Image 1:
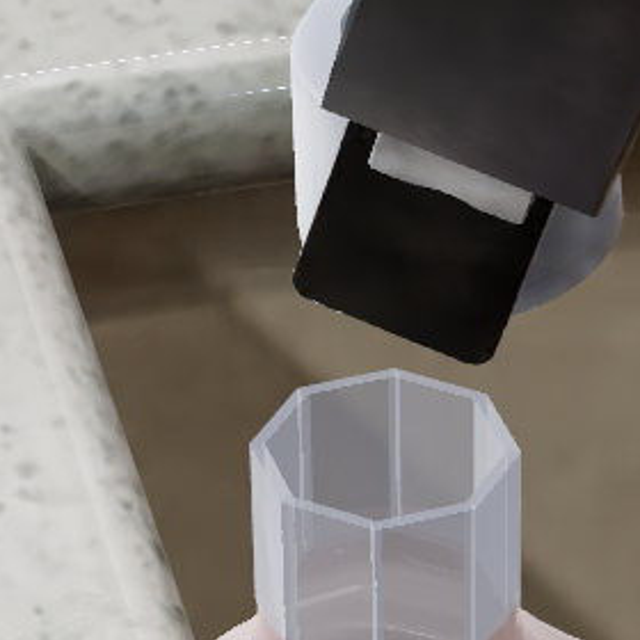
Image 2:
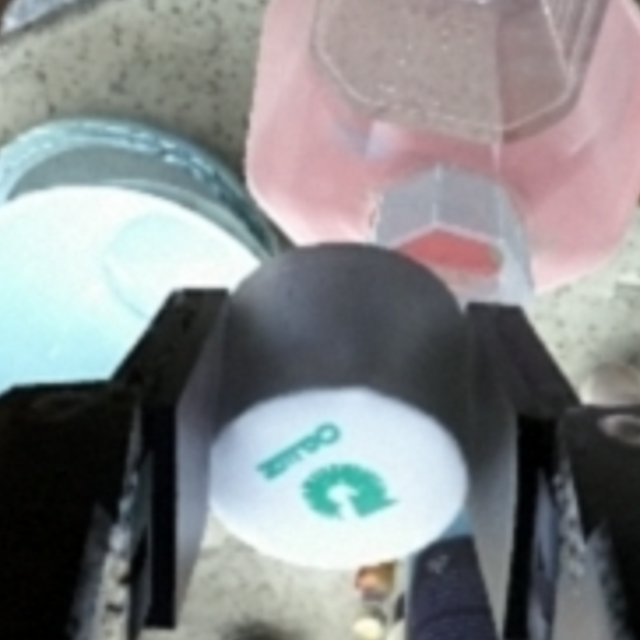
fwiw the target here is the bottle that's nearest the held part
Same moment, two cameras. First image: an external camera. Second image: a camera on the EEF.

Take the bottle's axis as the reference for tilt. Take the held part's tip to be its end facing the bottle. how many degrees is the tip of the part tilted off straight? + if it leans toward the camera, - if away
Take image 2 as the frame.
+4°

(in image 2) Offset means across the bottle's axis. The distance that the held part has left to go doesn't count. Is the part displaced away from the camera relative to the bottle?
No

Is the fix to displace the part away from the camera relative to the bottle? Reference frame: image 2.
Yes

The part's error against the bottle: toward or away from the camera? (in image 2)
Toward

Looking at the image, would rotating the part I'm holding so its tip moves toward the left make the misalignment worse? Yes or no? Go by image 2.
Yes

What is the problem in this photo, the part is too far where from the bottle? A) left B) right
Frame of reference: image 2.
A

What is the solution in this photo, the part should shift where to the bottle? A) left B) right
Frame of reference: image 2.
B

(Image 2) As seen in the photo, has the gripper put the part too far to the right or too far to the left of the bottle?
It has put it too far to the left.
